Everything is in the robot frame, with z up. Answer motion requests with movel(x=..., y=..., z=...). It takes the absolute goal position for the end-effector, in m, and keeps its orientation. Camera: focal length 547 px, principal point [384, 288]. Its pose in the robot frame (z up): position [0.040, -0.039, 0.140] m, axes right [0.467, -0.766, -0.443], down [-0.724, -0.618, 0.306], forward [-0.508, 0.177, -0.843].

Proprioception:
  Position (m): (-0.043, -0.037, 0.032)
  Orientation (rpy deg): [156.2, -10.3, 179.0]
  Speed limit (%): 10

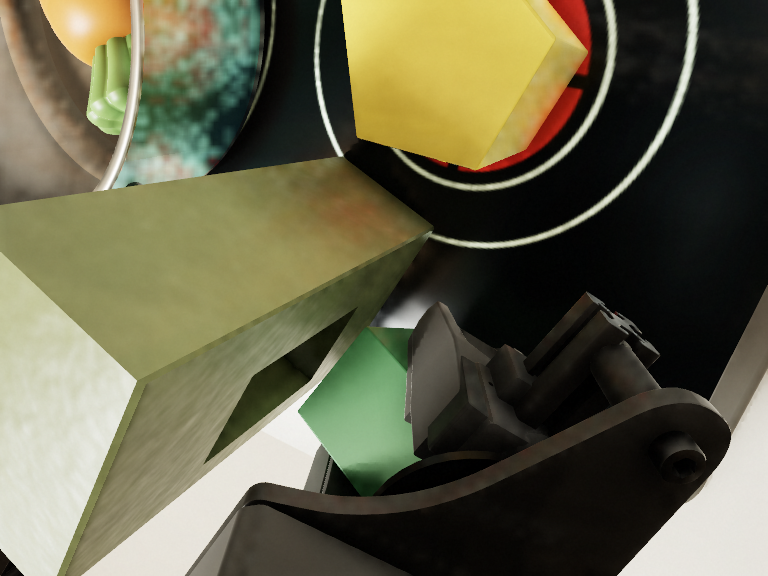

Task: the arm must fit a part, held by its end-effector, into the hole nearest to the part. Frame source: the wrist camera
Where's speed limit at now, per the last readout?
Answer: 10%

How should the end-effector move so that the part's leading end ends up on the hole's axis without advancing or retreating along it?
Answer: movel(x=-0.047, y=-0.037, z=0.051)

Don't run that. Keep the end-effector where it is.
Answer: movel(x=-0.043, y=-0.037, z=0.032)
